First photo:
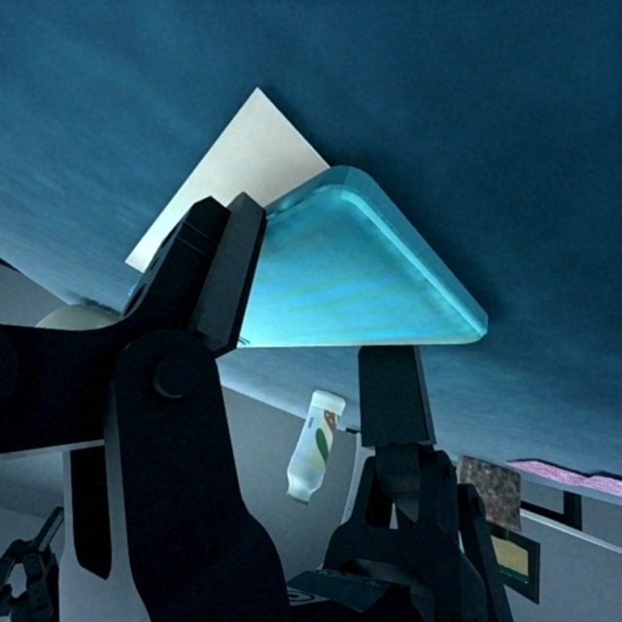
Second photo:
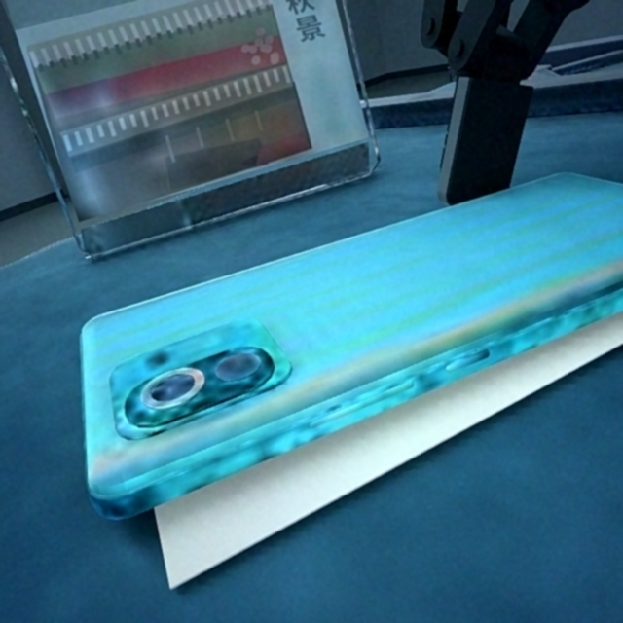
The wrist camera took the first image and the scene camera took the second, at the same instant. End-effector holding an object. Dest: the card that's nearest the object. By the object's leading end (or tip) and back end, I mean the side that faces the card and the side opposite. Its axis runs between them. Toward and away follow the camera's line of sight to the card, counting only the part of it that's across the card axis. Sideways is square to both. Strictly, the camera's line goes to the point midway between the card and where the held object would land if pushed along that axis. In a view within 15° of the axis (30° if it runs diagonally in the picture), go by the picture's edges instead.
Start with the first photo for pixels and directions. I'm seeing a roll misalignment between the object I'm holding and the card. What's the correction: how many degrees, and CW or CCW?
2° CCW
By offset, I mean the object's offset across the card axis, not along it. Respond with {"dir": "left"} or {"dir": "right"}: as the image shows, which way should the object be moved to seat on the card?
{"dir": "left"}
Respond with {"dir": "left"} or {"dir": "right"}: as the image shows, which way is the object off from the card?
{"dir": "right"}
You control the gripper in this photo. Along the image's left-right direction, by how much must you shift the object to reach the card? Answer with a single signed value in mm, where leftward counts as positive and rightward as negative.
+0.7 mm
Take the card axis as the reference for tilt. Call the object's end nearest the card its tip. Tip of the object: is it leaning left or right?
Left.
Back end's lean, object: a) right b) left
a
